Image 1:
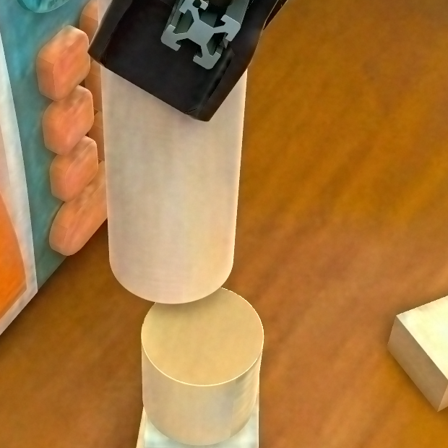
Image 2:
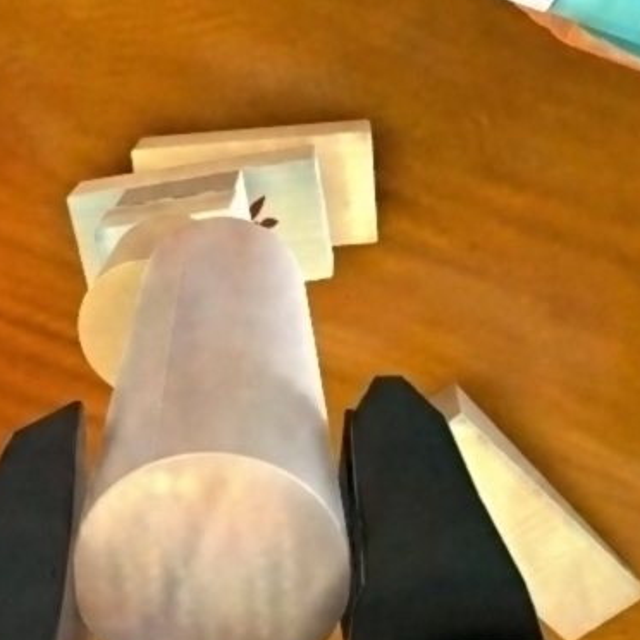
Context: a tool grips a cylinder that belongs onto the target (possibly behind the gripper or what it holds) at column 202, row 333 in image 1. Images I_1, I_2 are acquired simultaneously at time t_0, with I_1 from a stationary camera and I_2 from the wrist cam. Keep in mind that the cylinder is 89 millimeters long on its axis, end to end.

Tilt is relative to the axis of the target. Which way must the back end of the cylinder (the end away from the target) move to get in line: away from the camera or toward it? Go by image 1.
Toward it
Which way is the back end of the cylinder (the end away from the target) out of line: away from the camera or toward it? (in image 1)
Away from the camera
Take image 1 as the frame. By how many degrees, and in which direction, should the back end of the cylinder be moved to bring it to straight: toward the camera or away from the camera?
4.9°, toward the camera
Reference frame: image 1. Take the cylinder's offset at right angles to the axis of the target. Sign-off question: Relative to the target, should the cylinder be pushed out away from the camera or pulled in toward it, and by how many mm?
In toward the camera, 16.3 mm
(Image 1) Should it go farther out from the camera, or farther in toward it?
Farther in toward the camera, 16.3 mm.
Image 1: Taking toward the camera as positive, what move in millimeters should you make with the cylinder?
16.3 mm
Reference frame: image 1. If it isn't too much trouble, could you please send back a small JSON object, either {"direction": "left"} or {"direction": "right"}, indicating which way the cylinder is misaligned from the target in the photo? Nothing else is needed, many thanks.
{"direction": "left"}
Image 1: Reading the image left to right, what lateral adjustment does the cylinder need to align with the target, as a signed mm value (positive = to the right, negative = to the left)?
+8.1 mm
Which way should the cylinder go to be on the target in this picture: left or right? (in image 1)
right
